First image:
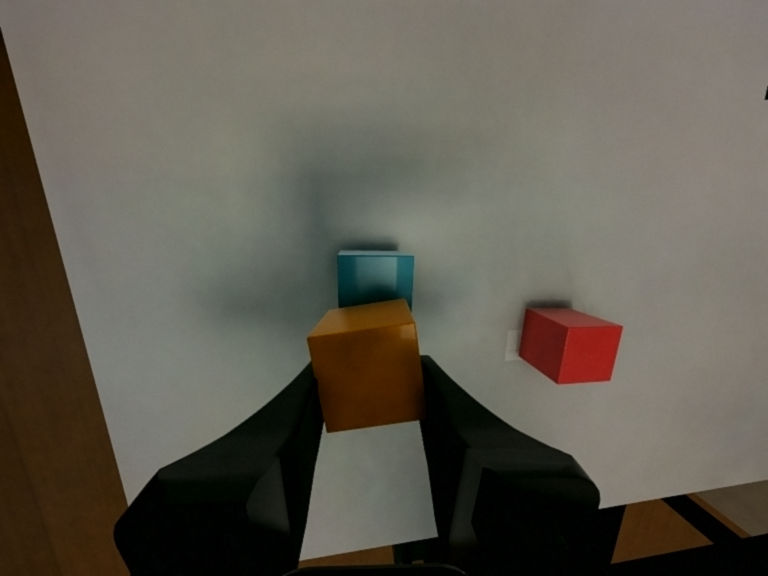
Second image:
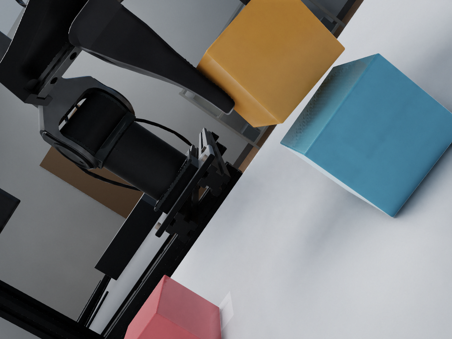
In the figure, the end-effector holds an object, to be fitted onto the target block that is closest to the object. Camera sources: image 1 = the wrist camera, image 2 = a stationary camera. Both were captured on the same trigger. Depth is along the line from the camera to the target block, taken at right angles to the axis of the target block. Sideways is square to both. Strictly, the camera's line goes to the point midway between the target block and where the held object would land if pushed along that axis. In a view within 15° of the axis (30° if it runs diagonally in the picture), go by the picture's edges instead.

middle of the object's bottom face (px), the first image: (372, 340)
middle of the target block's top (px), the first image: (376, 293)
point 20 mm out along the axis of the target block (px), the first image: (380, 303)
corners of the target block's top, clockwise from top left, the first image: (336, 254), (415, 255), (411, 327), (338, 330)
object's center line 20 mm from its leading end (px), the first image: (371, 356)
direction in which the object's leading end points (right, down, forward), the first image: [-0.01, -0.17, 0.98]
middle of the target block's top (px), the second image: (320, 104)
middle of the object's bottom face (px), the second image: (295, 92)
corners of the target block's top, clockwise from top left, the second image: (333, 65), (379, 51), (303, 155), (278, 142)
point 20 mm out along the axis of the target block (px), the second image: (278, 73)
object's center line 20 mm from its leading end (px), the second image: (263, 60)
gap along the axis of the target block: 5.9 mm
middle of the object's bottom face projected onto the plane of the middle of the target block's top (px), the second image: (305, 100)
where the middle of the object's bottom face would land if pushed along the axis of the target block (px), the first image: (371, 335)
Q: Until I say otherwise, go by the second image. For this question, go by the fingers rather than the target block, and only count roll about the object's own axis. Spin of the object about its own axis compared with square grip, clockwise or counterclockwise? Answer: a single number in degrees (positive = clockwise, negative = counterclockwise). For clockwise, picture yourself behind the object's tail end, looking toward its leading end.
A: -9.9
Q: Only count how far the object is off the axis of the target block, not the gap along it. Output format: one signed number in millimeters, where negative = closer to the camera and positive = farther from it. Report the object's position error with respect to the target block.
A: 24.1
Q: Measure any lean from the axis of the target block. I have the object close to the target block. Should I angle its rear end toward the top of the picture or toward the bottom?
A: Bottom
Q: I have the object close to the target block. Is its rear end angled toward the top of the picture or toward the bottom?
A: Top
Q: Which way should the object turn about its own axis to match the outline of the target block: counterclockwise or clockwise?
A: clockwise
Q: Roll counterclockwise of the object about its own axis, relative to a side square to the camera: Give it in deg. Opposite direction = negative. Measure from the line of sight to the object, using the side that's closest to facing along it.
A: +20.8
